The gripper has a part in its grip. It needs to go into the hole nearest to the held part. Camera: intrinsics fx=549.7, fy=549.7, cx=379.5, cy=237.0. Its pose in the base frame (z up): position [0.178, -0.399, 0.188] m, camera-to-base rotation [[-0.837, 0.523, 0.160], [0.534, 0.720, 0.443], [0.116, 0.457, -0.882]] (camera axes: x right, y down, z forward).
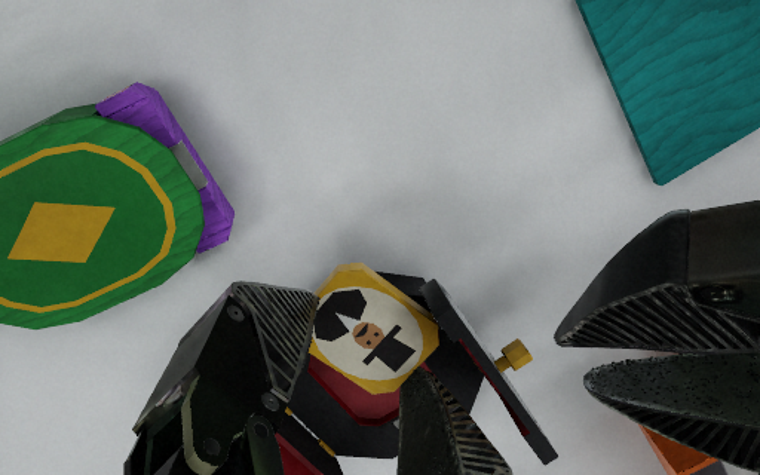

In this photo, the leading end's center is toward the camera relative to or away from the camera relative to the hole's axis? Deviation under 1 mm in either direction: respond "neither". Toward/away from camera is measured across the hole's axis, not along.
Toward
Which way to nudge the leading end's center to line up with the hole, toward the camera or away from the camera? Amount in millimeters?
29.4 mm away
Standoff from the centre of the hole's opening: 4.3 mm
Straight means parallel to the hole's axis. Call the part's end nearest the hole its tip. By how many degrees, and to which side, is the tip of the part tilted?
2° to the right
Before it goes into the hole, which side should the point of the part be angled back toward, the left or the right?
It should be angled back toward the left.
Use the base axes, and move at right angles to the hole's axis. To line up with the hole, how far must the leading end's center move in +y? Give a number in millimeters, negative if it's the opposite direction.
+26.5
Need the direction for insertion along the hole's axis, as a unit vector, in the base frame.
[0.00, 0.00, -1.00]
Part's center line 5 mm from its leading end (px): (367, 332)
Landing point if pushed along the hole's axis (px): (365, 318)
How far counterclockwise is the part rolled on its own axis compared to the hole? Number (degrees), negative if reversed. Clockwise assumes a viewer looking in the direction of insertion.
+17
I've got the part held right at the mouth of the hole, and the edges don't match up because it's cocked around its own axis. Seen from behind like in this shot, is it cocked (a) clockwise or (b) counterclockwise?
b
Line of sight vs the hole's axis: 42°
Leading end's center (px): (366, 325)
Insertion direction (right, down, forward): [-0.12, -0.46, 0.88]
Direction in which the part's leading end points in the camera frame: [-0.07, -0.34, 0.94]
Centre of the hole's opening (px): (374, 377)
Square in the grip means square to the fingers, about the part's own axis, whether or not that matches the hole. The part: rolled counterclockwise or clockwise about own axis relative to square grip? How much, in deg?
1° counterclockwise
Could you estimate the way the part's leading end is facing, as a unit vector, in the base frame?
[0.03, 0.13, -0.99]
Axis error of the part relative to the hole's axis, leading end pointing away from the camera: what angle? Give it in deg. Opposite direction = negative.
+8
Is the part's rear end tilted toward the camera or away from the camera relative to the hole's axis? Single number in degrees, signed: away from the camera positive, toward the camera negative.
-8
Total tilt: 8°
